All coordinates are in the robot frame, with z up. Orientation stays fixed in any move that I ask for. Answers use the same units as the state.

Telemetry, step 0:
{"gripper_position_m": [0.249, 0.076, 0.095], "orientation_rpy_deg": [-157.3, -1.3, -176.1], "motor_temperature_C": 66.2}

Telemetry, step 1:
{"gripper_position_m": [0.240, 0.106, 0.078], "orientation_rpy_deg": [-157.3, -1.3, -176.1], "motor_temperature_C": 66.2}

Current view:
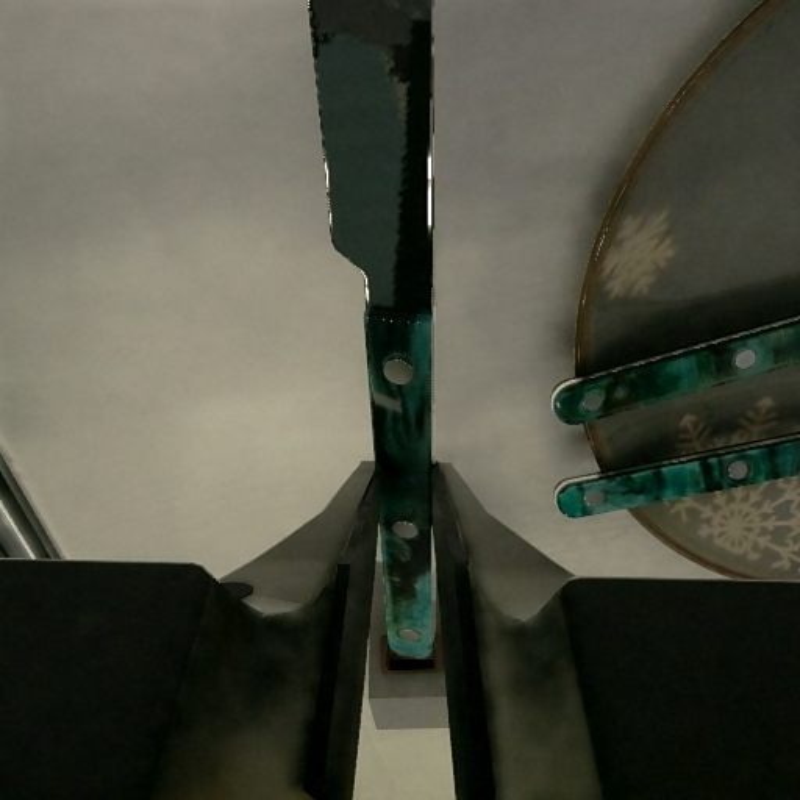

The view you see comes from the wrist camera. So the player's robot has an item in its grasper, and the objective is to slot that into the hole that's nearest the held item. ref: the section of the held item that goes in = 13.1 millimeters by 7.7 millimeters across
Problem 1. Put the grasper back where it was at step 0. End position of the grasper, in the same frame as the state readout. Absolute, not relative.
[0.249, 0.076, 0.095]
